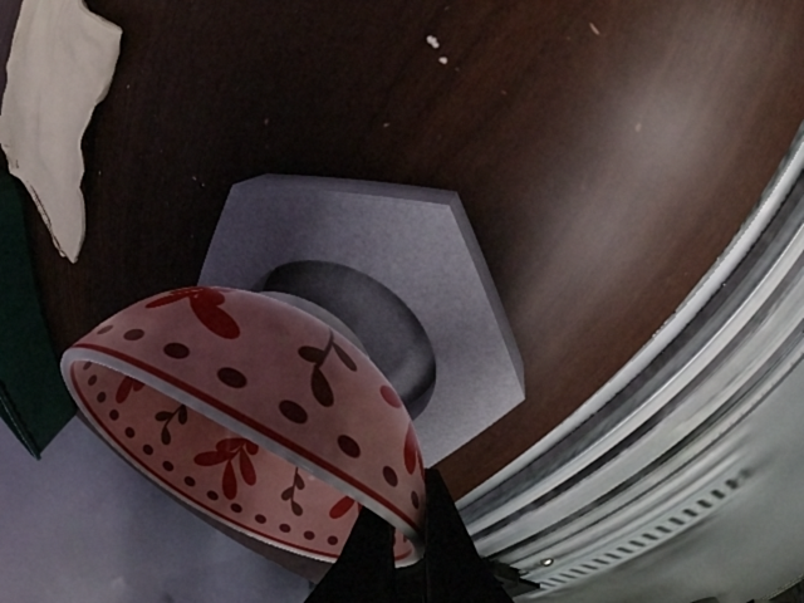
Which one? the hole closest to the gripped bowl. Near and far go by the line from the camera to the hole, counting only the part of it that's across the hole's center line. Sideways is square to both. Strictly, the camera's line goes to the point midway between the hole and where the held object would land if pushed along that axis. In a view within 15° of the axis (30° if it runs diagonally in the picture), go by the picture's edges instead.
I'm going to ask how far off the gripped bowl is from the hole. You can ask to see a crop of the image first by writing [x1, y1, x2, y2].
[170, 140, 580, 550]
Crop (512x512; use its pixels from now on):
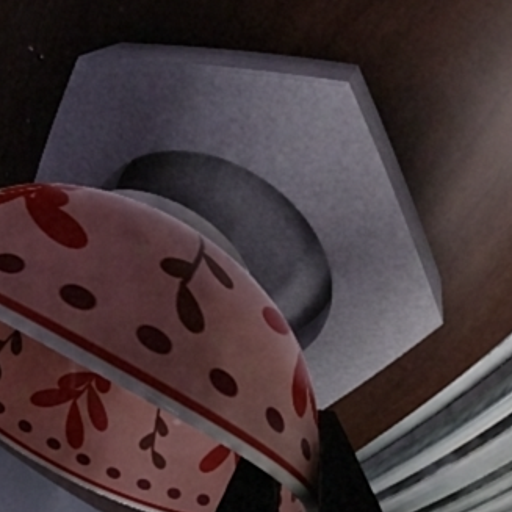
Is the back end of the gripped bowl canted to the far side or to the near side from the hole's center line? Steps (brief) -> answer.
If it were straight, the gripped bowl would be seen about 46° from end-on
It's seen about 55° from end-on
Its back end leans 55 - 46 = 9° to the far side, so its leading end points to the near side
Final answer: Far side
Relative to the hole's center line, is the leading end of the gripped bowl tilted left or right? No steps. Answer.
Left
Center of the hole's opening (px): (200, 275)
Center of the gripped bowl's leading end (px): (158, 267)
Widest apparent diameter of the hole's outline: 263 px
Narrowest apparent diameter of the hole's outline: 193 px
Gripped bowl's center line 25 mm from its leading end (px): (120, 337)
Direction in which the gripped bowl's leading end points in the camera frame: [0.22, -0.62, 0.75]
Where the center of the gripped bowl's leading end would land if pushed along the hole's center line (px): (169, 253)
